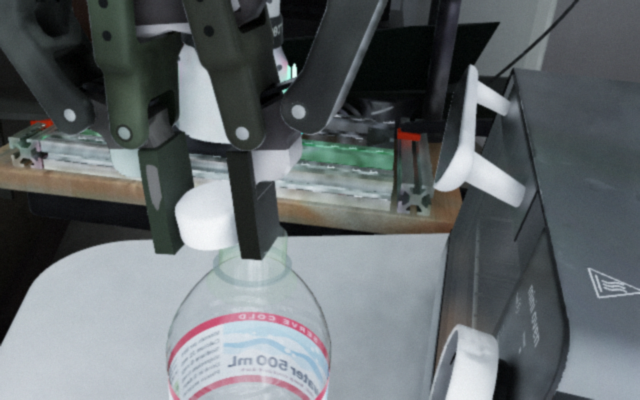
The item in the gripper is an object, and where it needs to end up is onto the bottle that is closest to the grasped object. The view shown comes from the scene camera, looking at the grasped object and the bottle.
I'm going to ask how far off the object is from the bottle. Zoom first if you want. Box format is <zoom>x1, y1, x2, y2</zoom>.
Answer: <zoom>80, 50, 350, 320</zoom>
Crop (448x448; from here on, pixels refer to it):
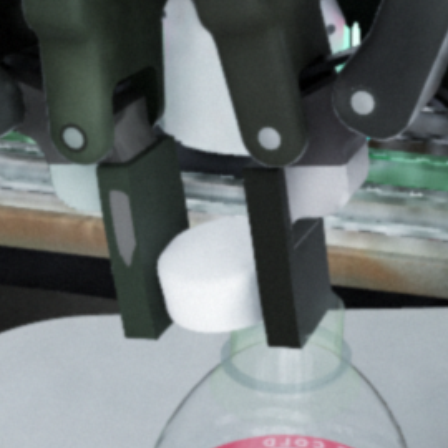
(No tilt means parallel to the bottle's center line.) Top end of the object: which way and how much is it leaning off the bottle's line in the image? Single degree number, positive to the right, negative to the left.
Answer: -11°
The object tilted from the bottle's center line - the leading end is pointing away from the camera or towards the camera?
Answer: away
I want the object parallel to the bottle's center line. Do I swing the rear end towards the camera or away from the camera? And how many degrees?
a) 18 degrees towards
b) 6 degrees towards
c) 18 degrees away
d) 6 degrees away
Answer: d
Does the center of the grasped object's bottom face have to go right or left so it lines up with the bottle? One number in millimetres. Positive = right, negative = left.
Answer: 12
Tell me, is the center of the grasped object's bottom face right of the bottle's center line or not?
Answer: no
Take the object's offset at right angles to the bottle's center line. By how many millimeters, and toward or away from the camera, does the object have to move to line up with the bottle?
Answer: 5 mm toward the camera.
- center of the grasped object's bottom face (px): [231, 292]
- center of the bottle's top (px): [286, 351]
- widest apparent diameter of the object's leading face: 130 px
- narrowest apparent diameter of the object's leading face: 70 px
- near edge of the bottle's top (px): [288, 389]
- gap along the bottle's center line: 12 mm
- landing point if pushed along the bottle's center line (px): [231, 340]
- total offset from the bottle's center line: 13 mm
